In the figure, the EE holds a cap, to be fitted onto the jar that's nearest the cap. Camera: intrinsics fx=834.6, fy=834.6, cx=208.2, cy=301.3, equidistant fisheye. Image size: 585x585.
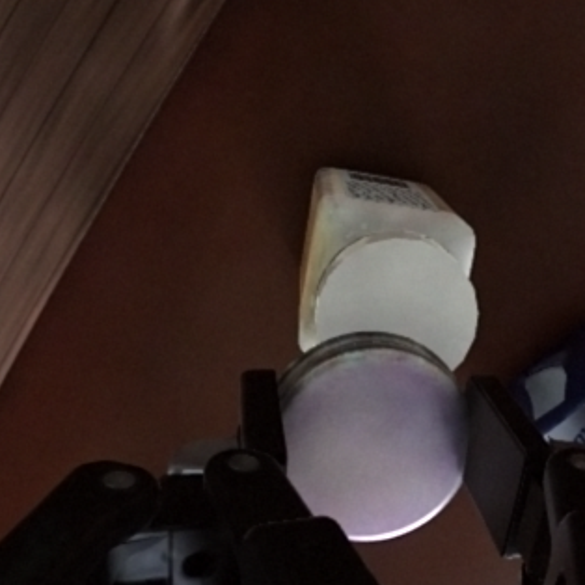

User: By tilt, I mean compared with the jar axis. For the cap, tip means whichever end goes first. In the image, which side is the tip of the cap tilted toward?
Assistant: Left

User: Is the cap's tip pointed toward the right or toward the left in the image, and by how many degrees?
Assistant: Toward the left, 6°

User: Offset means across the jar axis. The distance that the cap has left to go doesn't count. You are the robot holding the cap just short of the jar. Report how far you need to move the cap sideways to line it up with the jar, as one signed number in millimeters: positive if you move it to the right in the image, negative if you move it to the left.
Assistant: +13 mm

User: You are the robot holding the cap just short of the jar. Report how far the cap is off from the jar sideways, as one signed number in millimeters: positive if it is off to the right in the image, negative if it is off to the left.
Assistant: -13 mm

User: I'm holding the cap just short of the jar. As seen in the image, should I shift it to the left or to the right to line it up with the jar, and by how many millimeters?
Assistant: To the right, 13 mm

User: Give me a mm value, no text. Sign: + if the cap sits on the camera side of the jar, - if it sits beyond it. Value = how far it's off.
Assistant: -14
